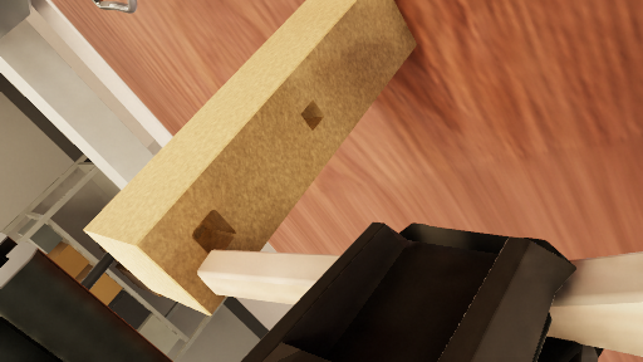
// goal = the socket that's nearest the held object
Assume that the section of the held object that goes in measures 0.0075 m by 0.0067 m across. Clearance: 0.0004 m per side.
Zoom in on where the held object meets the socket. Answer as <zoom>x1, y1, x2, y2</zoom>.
<zoom>130, 132, 360, 362</zoom>
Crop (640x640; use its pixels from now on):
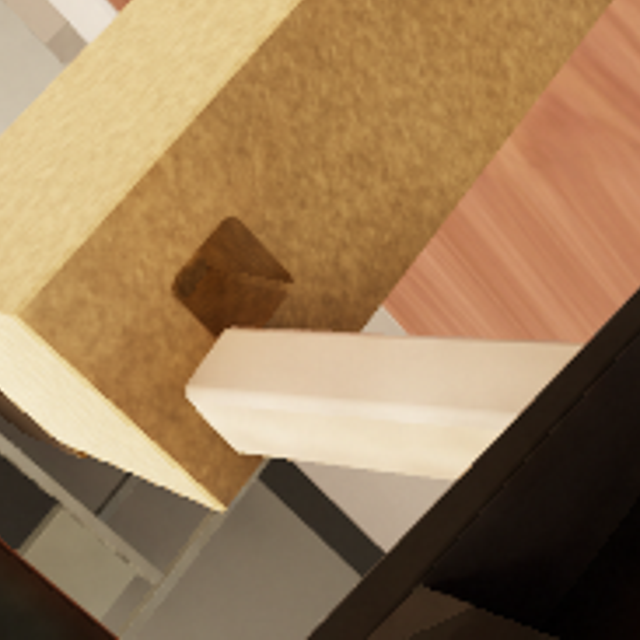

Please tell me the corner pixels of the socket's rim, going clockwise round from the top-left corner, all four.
(231,210), (298,283), (236,359), (165,287)

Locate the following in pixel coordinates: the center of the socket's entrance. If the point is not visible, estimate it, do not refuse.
(234,285)

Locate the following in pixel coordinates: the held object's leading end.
(229,388)

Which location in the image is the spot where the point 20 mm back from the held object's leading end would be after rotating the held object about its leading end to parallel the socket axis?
(390,439)

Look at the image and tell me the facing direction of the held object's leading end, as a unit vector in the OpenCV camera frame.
[-0.77, 0.04, 0.64]

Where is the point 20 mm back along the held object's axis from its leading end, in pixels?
(425,410)

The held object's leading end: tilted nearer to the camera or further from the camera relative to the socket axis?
Nearer

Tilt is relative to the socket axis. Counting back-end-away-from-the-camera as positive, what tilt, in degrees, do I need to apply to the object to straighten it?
-7 degrees

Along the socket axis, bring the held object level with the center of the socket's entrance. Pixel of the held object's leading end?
(215,384)

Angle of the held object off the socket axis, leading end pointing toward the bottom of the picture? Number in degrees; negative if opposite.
7

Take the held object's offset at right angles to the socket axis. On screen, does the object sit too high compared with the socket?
No

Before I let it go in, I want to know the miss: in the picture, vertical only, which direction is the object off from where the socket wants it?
Down

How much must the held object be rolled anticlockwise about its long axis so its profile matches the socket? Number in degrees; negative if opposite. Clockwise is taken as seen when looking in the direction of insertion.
1

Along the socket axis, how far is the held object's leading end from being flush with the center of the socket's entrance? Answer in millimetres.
2.1 mm
